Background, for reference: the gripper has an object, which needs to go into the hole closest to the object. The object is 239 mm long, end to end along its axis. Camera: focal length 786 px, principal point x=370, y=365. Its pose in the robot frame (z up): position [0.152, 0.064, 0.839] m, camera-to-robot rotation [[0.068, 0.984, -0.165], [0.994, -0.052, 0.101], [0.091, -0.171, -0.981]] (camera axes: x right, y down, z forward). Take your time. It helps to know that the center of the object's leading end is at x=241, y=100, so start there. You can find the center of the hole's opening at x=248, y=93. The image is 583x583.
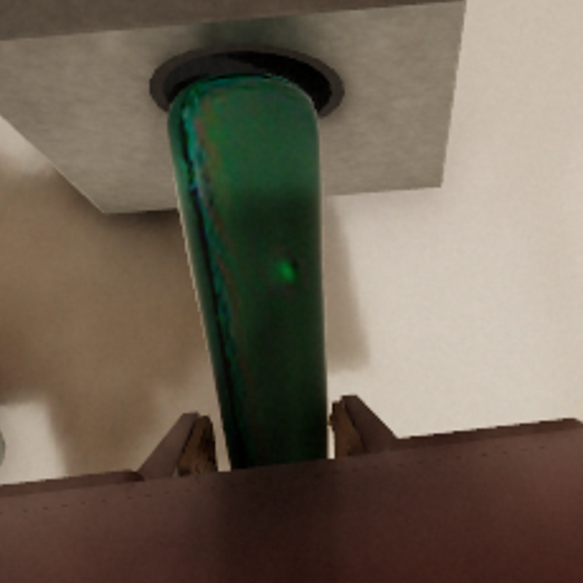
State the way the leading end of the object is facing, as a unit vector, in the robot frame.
[-1.00, -0.06, 0.00]
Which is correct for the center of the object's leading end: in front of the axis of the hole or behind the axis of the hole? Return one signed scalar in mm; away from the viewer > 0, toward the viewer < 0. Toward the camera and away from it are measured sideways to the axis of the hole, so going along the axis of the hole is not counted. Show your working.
Leading end at x=241, y=100, hole at x=248, y=93
Gap along the axis ≈ 0.4 mm
Pushed straight in, it lands at x=241, y=98
Its miss has a component of 5.2 px away from the viewer
Scale that way ≈ 2.38 px/mm
Offset = 5.2 / 2.38 = 2.2 mm
Answer: 2.2
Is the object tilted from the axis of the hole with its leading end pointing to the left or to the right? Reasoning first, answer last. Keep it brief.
Leading end at x=241, y=100
50 mm back along its center line: x=266, y=326
If it were straight, that would be at x=251, y=327
The difference has a component of 14.9 px to the right
At about 4.95 px/mm, that's 14.9 / 4.95 = 3.0 mm
Its back end leans asin(3.0 / 50) = 3° that way, so its leading end points to the left
Answer: Left
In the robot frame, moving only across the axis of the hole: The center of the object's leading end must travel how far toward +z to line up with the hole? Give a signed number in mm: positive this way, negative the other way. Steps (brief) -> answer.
Move to the right ≈ 1.7 mm, along [0.00, 1.00, -0.04]
Move away from the viewer ≈ -2.2 mm, along [0.00, -0.04, -1.00]
z: 1.7 × -0.04 + -2.2 × -1.0 = 2.1 mm
Answer: 2.1
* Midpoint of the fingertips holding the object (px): x=276, y=460
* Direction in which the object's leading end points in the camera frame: [-0.13, -0.98, 0.16]
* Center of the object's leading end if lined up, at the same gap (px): x=248, y=94
